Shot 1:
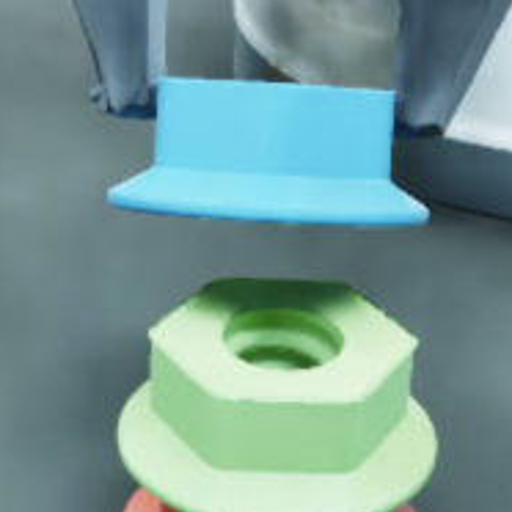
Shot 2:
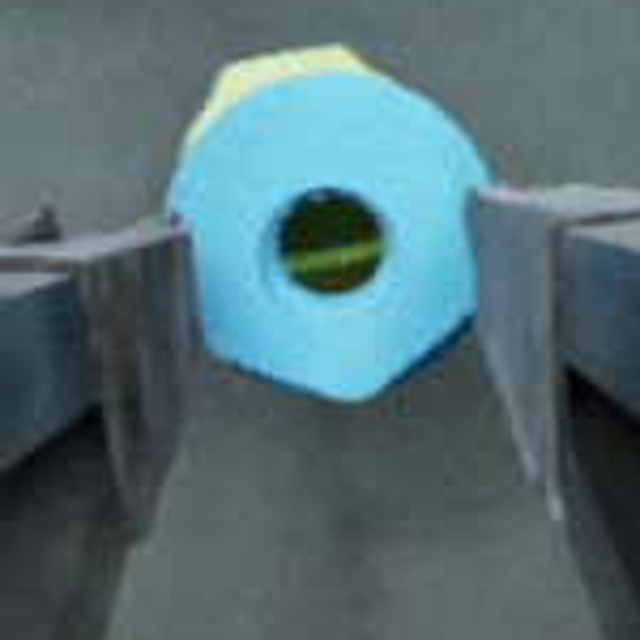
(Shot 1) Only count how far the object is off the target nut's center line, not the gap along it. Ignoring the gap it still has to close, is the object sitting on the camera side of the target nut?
No
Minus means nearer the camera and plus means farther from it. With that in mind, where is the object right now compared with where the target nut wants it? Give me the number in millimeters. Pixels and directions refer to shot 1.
+12.8 mm
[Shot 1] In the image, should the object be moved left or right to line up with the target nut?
Right
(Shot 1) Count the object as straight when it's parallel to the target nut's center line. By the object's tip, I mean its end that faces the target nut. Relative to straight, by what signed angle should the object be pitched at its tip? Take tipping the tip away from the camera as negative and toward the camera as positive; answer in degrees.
-23°
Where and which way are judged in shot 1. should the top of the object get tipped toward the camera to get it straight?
yes
